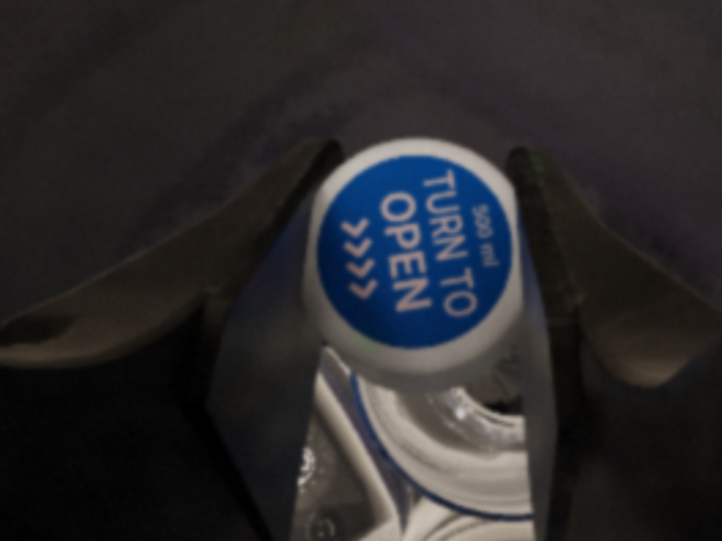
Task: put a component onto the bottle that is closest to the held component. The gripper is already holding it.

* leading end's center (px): (421, 277)
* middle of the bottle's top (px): (522, 346)
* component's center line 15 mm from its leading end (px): (415, 250)
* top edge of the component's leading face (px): (422, 171)
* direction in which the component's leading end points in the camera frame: [0.04, 0.43, 0.90]
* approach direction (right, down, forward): [0.01, 0.30, 0.95]

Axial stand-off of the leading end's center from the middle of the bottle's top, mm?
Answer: Can't tell exactly from nearly end-on: probably 3 to 19 mm. A side view would settle it.
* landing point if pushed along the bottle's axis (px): (423, 283)
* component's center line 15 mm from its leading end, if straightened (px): (417, 267)

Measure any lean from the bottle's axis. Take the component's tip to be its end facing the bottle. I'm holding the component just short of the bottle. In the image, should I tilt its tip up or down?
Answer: Up

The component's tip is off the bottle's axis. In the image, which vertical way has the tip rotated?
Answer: Down

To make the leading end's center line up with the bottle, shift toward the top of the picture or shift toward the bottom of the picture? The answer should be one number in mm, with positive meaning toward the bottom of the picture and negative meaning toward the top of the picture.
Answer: 9.1

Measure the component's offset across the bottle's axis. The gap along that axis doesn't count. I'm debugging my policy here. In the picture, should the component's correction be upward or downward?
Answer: Downward

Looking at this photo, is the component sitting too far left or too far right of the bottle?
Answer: It's sitting too far left.
